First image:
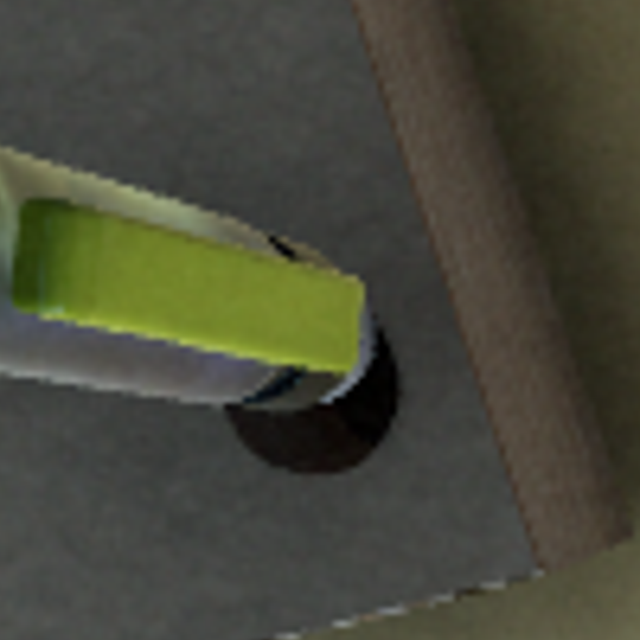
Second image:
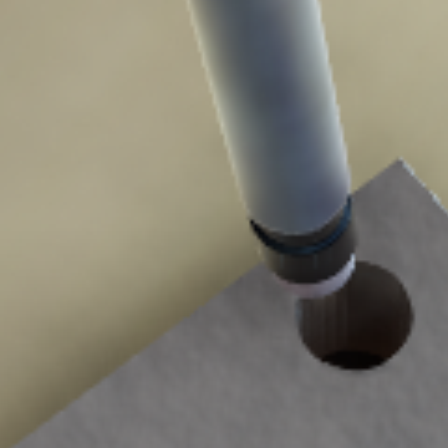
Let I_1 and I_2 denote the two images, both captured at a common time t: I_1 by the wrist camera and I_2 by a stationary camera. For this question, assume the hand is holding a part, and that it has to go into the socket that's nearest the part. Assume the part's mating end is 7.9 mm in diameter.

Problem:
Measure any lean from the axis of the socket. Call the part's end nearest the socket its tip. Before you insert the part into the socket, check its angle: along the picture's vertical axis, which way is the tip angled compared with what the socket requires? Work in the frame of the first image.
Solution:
Down
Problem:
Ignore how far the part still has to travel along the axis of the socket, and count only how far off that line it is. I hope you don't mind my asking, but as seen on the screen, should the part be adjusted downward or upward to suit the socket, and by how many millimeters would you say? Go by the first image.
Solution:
Downward, 2.4 mm
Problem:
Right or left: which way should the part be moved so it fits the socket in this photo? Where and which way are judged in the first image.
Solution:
left
